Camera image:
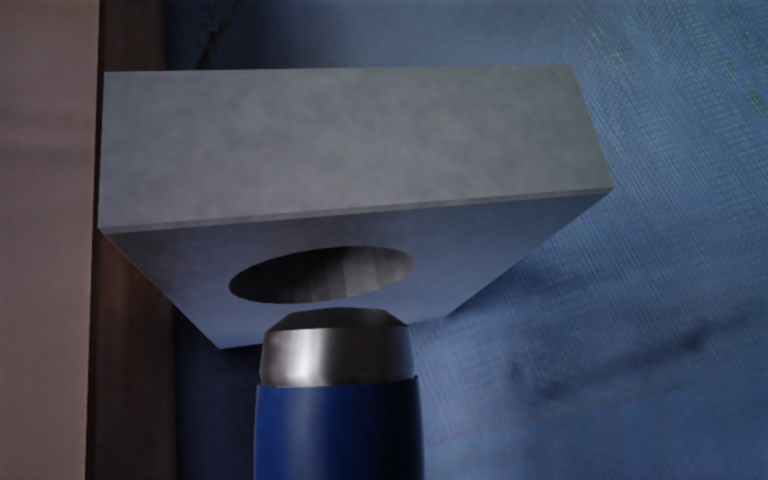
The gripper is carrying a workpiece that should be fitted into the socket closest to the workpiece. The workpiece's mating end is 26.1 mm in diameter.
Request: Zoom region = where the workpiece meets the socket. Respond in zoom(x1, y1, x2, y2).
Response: zoom(160, 70, 570, 480)
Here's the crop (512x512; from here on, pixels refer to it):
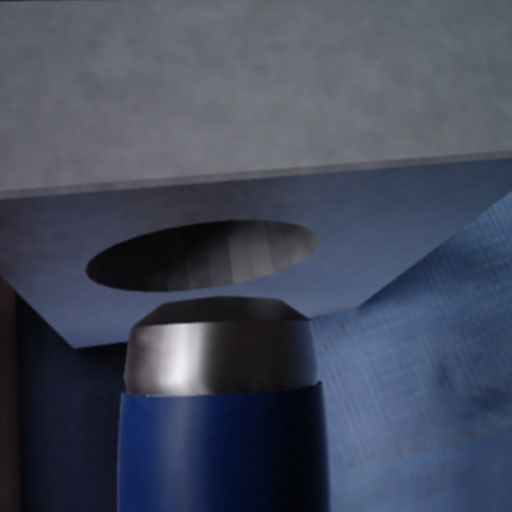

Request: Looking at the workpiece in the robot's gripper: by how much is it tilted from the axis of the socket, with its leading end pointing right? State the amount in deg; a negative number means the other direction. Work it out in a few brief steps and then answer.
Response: Leading end at (221, 295)
20 mm back along its center line: (225, 450)
If it were straight, that would be at (242, 450)
The difference has a component of 17.1 px left
At about 7.91 px/mm, that's 17.1 / 7.91 = 2.2 mm
Its back end leans asin(2.2 / 20) = 6° that way, so its leading end points right
So: 6

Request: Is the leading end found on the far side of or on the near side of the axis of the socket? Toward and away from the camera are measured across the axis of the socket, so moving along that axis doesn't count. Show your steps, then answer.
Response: Leading end at (221, 295), socket at (206, 261)
Gap along the axis ≈ 4.6 mm
Pushed straight in, it lands at (217, 263)
Its miss has a component of 3.1 px to the far side
Scale that way ≈ 1.98 px/mm
Offset = 3.1 / 1.98 = 1.6 mm
So: far side

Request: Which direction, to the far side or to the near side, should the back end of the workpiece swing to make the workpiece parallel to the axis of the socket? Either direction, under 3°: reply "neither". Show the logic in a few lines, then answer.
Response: If it were straight, the workpiece would be seen about 77° from end-on
It's seen about 86° from end-on
Its back end leans 86 - 77 = 9° to the far side, so its leading end points to the near side
So: near side

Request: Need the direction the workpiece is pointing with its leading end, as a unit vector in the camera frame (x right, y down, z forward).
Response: [-0.04, -0.98, 0.21]

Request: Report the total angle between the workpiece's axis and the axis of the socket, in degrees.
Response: 10°
